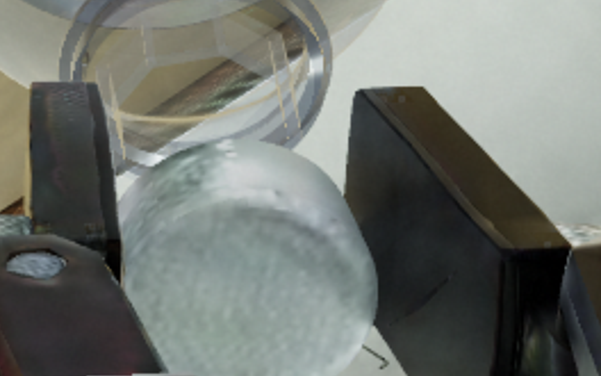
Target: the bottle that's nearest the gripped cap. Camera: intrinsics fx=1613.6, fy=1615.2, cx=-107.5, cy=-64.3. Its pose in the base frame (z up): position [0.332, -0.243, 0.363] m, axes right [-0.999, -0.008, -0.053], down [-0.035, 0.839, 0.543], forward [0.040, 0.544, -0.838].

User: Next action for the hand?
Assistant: Swing the gripped cap's rear end 5 degrees left and 6 degrees away from the camera, pivoting on its leading end. Shift the gripped cap 9 mm towards the camera. Then slide it straight on.
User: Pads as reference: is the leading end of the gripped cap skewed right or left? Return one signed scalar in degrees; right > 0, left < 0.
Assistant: -1
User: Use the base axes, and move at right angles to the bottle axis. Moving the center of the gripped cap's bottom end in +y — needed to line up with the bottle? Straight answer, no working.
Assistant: No
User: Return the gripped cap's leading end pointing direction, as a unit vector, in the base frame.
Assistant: [0.05, 0.12, -0.99]
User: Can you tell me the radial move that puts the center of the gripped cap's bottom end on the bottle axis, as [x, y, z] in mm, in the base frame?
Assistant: [3.0, -9.0, 0.0]
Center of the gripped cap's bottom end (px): [228, 247]
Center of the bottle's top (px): [199, 126]
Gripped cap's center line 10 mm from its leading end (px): [247, 310]
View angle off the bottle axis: 40 degrees
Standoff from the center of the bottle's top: 8 mm
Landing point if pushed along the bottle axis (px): [218, 192]
